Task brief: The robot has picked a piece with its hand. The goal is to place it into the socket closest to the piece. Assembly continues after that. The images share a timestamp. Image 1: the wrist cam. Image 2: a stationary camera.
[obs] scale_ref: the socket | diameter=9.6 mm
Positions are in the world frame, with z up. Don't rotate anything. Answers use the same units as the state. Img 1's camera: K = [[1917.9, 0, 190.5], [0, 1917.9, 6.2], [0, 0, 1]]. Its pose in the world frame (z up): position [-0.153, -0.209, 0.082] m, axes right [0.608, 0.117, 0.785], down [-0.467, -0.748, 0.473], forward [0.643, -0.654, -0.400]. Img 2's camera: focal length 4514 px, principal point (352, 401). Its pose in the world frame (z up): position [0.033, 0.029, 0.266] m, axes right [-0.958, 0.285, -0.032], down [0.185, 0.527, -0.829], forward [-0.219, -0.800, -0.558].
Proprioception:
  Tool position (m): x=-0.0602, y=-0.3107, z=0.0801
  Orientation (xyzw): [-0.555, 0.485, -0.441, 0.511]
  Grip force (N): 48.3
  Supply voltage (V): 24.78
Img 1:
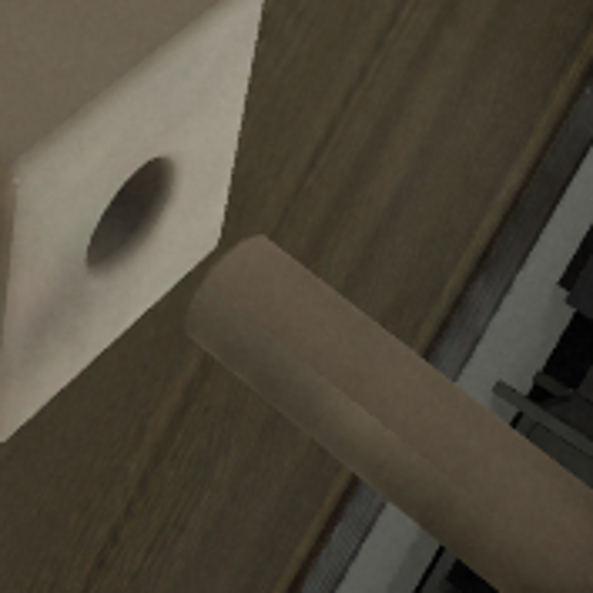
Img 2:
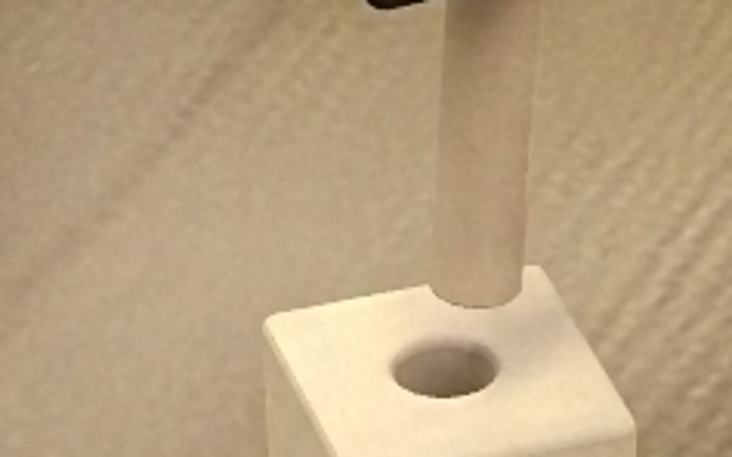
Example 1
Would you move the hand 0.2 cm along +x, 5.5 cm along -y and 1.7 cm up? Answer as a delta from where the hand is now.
x=0.0020, y=-0.0550, z=0.0170
